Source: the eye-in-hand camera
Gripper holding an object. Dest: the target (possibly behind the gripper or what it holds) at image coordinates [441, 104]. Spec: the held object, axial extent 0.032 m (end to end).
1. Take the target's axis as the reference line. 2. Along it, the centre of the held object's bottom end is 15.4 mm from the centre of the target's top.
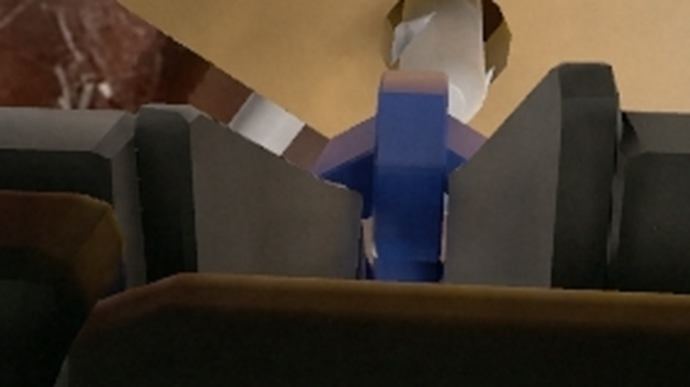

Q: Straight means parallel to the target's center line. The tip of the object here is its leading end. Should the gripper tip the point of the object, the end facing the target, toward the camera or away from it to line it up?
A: Toward the camera
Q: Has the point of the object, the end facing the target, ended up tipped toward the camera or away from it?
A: Away from it
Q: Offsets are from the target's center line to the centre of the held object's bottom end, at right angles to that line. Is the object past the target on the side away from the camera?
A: Yes
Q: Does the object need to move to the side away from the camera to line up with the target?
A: No
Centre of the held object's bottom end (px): (411, 217)
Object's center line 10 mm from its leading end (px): (409, 254)
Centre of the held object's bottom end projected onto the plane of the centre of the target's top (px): (415, 138)
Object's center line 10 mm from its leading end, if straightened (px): (409, 278)
